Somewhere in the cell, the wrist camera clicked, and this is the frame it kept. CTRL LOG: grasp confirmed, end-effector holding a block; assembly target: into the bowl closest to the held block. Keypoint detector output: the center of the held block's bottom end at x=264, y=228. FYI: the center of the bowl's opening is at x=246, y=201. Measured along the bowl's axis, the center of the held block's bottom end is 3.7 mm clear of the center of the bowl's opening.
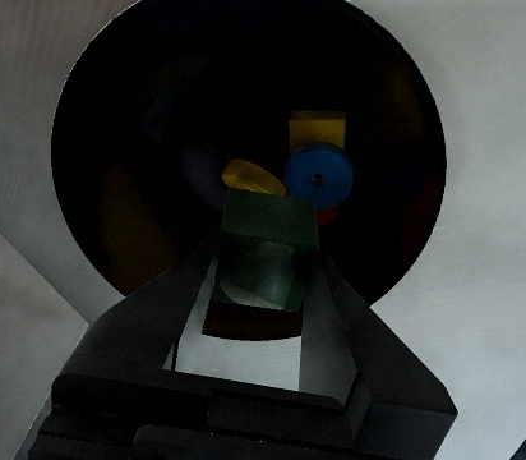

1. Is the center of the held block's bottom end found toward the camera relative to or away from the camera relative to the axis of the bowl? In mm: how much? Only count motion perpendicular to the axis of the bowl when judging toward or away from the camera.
Away, 10.5 mm
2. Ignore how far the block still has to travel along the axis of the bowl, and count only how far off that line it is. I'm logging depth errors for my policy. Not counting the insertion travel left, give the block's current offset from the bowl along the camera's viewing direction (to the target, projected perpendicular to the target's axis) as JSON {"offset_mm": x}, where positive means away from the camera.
{"offset_mm": 10.5}
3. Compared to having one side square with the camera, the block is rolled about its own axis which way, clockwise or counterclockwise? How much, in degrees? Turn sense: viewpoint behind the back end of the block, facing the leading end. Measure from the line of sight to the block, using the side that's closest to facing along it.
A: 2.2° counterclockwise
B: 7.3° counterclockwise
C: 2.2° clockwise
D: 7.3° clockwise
D
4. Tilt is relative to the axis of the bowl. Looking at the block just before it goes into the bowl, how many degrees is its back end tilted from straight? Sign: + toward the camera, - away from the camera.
-7.5°
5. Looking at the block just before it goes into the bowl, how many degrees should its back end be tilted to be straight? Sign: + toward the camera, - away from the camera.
+7.5°
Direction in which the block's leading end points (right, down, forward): [0.04, -0.61, 0.79]
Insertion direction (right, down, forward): [0.04, -0.51, 0.86]
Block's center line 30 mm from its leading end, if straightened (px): x=262, y=267
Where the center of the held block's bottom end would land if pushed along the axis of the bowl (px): x=265, y=224
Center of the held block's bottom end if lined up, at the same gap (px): x=245, y=205
